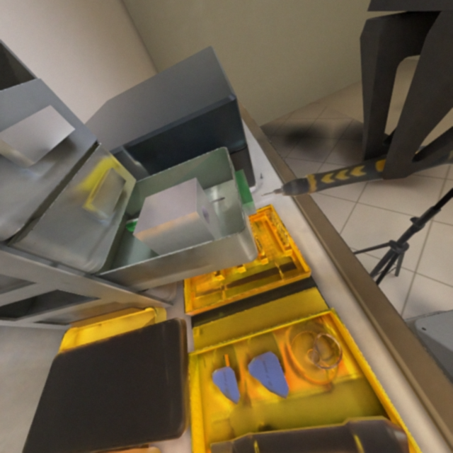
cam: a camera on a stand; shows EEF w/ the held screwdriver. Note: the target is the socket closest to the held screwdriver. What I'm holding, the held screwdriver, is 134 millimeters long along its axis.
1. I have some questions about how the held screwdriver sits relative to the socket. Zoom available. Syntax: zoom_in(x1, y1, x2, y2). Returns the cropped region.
zoom_in(160, 110, 340, 290)
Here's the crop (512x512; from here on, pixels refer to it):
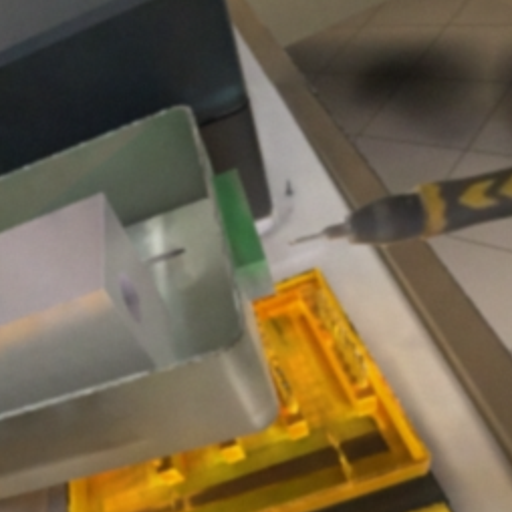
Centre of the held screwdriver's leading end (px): (289, 242)
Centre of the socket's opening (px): (131, 298)
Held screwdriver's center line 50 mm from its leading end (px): (474, 201)
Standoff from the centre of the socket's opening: 50 mm
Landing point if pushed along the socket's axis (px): (132, 298)

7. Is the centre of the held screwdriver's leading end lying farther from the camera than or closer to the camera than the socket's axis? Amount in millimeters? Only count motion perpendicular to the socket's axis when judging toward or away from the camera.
Unclear from this view: somewhere between 7 mm closer and 4 mm farther. A closer look or another angle would help.

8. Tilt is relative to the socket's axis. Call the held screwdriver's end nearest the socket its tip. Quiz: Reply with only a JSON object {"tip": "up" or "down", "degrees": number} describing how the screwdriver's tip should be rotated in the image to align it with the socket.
{"tip": "down", "degrees": 7}
